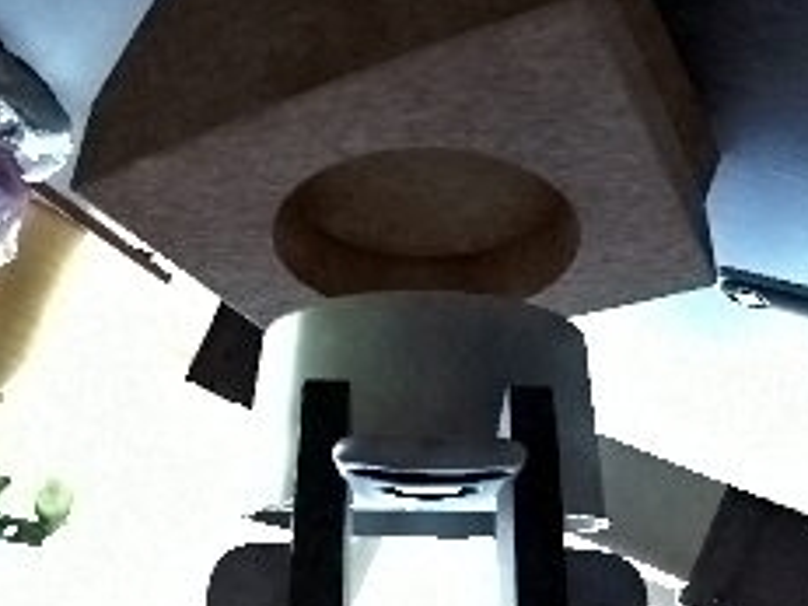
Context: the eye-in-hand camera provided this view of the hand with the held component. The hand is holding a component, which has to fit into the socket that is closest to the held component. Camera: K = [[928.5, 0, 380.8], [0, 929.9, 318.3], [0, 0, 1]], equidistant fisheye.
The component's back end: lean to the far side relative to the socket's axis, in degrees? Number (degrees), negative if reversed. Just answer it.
11

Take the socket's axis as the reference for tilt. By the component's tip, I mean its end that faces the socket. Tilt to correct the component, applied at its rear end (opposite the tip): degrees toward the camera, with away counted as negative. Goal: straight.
11°

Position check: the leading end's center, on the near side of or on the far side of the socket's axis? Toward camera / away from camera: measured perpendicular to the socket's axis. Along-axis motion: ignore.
Near side

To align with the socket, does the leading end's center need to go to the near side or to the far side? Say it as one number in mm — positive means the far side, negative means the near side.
8.1

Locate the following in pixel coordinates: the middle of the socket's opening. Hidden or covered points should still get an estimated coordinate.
[426, 244]

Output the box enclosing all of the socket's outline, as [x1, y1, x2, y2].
[271, 148, 581, 317]

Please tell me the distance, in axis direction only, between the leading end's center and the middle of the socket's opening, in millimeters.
33.0

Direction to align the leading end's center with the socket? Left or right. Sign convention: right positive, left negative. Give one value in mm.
0.1

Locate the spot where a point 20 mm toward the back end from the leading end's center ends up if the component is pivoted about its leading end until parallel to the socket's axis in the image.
[424, 416]

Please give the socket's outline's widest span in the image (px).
309

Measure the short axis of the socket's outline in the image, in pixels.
169

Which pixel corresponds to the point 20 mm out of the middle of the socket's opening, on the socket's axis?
[425, 310]

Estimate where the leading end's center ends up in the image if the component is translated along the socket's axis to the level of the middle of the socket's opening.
[426, 228]

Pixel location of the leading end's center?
[425, 340]

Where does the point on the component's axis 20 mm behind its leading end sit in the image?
[423, 421]

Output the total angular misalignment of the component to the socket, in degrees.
11
